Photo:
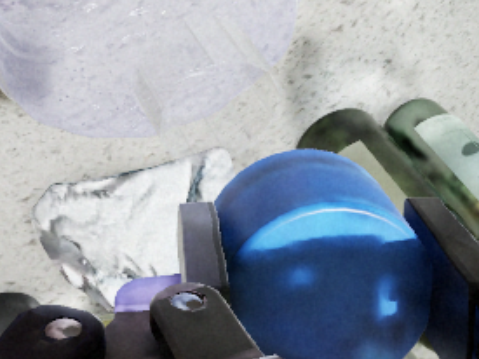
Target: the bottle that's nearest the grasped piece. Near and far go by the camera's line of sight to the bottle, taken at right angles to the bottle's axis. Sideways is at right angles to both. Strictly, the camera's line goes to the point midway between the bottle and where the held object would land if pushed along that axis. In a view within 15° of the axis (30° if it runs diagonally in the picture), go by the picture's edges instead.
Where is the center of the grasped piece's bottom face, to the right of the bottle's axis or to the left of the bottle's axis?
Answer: Left
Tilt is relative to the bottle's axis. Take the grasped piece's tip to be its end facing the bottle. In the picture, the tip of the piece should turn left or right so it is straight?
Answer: left
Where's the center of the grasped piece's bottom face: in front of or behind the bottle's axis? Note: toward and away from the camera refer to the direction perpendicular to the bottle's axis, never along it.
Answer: In front
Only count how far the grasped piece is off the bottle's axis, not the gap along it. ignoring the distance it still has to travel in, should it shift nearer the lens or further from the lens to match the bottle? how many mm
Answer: further from the lens, 6 mm
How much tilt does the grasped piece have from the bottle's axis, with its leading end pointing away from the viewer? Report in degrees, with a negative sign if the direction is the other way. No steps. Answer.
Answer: 25
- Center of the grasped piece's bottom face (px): (296, 234)
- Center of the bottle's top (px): (222, 114)
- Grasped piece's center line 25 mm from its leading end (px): (325, 300)
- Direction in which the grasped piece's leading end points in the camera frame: [-0.07, -0.33, 0.94]
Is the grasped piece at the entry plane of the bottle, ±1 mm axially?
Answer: No
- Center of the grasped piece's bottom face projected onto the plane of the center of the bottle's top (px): (211, 104)
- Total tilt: 25°
